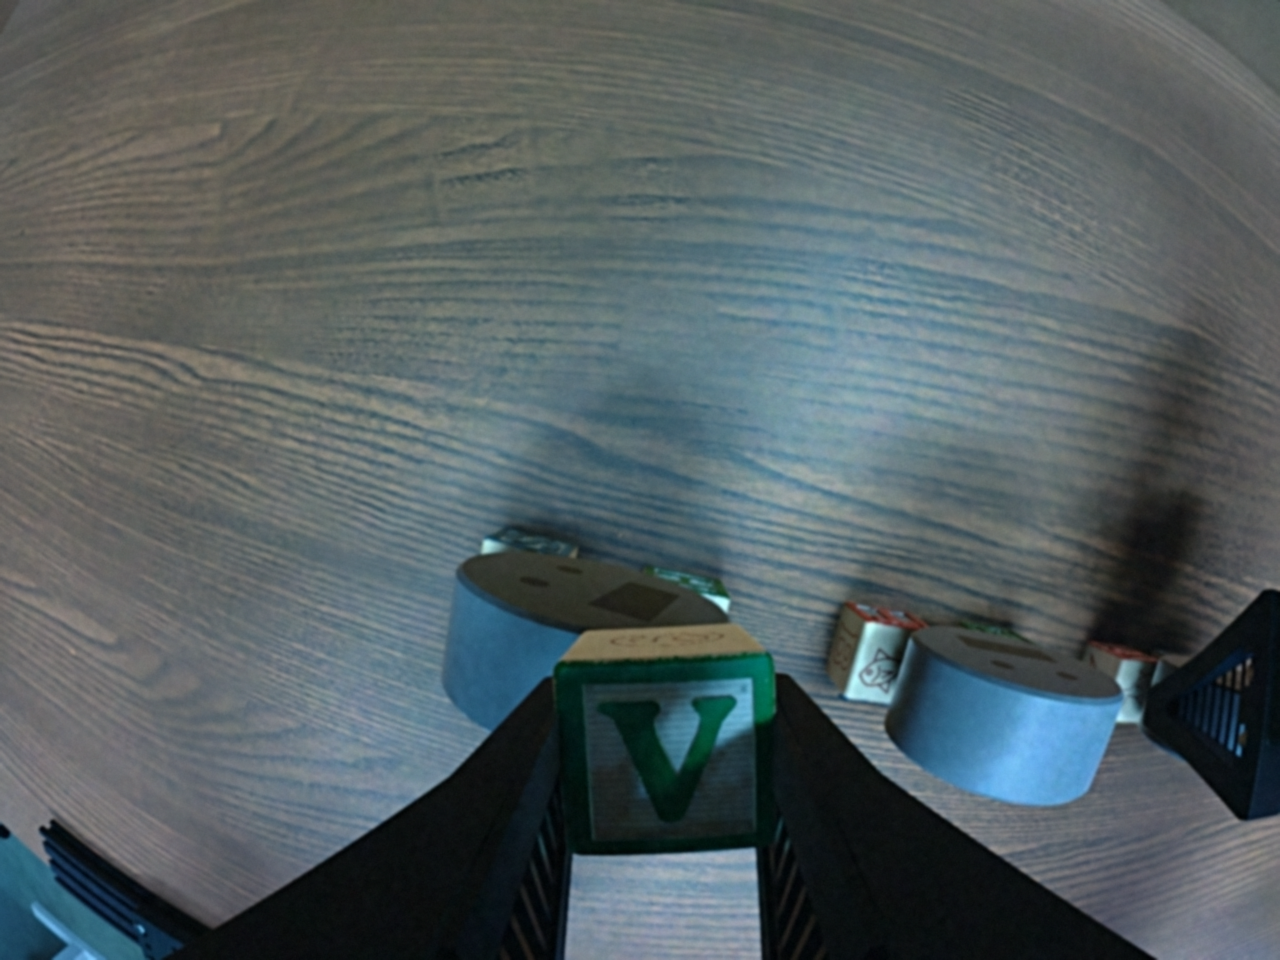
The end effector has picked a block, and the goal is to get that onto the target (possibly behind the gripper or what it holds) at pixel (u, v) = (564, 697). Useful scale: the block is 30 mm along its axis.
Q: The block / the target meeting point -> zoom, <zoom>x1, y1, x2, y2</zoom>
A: <zoom>420, 420, 950, 950</zoom>
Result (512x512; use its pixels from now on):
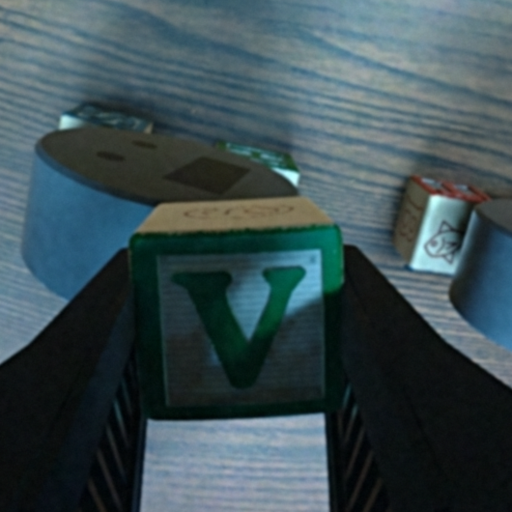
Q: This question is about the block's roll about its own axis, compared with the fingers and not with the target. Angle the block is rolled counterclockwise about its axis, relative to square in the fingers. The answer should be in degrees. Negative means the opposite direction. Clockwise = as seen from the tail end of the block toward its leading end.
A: 2
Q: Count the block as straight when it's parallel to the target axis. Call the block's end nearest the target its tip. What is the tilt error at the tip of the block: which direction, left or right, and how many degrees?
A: Right, 2°
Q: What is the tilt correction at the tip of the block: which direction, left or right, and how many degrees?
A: Left, 2°
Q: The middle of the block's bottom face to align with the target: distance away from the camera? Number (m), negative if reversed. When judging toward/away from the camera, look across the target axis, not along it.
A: 0.0109
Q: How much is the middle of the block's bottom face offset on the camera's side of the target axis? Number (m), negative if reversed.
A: 0.0109
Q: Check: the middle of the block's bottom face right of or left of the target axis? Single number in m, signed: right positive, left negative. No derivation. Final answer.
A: 0.0197
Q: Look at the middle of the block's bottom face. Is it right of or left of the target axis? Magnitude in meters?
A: 0.0197 m right
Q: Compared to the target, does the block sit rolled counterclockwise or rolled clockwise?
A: Counterclockwise
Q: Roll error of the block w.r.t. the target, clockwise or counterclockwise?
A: Counterclockwise
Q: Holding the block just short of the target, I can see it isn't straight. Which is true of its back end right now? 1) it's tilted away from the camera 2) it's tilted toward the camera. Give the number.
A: 2
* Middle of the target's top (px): (139, 268)
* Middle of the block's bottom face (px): (236, 276)
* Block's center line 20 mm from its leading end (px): (238, 309)
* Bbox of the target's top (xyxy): [92, 193, 191, 335]
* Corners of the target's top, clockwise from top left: (114, 193), (191, 210), (165, 335), (92, 318)
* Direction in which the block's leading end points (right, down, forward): [0.03, 0.11, 0.99]
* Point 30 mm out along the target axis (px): (115, 332)
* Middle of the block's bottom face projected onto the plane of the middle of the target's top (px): (235, 240)
